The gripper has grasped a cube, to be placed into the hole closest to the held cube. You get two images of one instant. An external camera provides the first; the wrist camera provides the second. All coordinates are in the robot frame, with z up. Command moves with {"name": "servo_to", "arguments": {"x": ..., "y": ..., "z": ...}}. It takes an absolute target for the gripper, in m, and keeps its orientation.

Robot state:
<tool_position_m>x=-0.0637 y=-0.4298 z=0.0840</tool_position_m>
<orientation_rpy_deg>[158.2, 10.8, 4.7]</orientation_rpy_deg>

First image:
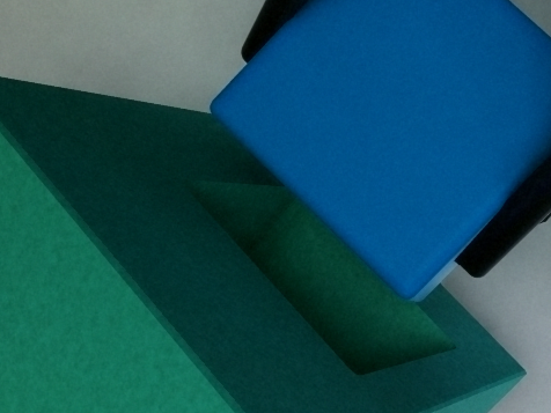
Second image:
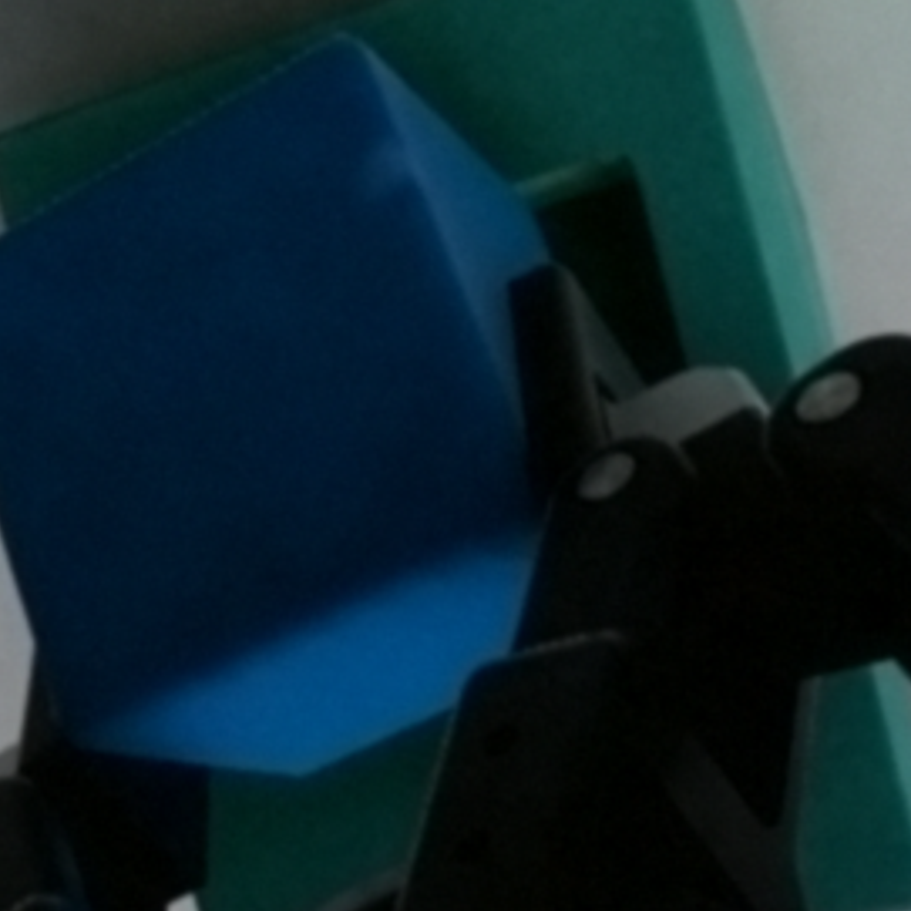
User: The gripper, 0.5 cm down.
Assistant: {"name": "servo_to", "arguments": {"x": -0.0637, "y": -0.4298, "z": 0.0790}}
